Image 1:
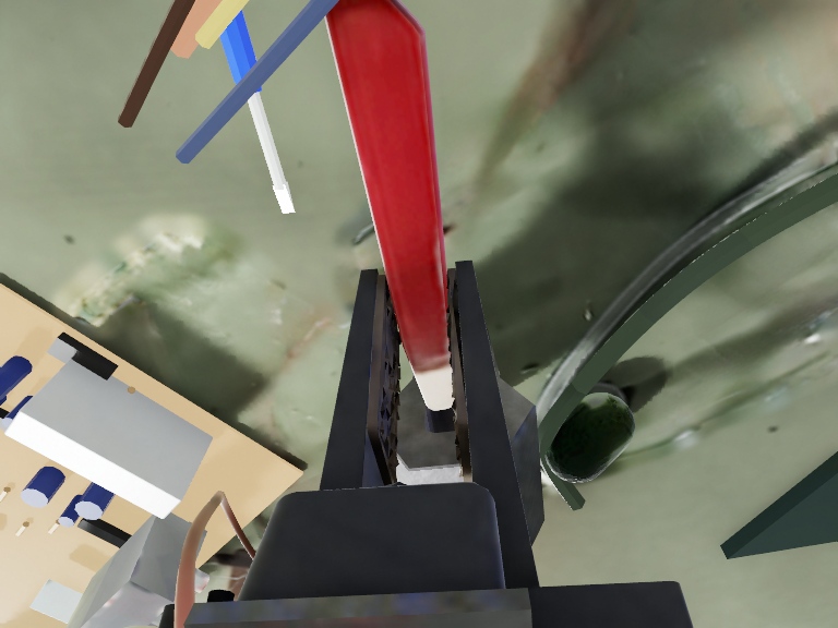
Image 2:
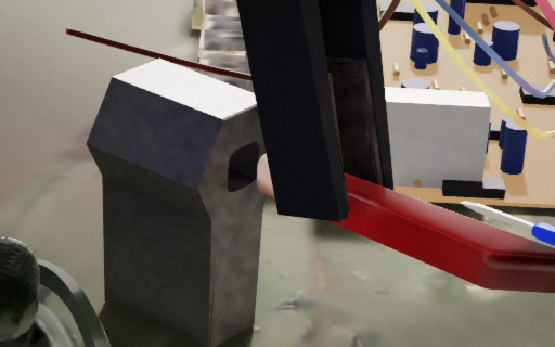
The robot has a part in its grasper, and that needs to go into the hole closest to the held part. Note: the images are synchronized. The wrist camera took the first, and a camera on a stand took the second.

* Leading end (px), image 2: [262, 169]
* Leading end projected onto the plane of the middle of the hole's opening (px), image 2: [247, 163]
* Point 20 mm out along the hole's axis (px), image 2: [291, 186]
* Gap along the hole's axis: 6.0 mm
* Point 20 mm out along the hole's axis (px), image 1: [442, 355]
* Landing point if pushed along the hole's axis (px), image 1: [444, 415]

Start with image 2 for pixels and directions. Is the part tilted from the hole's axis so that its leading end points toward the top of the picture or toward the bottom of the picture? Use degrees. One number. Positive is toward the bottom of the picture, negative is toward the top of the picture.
0.8
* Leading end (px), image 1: [441, 398]
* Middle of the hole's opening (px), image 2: [243, 167]
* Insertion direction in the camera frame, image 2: [-0.78, -0.31, 0.54]

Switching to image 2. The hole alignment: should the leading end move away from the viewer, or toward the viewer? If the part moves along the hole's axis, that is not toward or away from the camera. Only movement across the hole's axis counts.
Toward

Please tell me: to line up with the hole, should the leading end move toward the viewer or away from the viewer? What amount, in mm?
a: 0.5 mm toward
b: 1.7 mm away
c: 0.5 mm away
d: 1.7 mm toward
d
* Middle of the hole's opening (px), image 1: [452, 413]
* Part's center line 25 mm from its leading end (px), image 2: [324, 192]

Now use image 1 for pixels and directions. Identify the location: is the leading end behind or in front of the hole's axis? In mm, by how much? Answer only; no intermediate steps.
0.3 mm in front
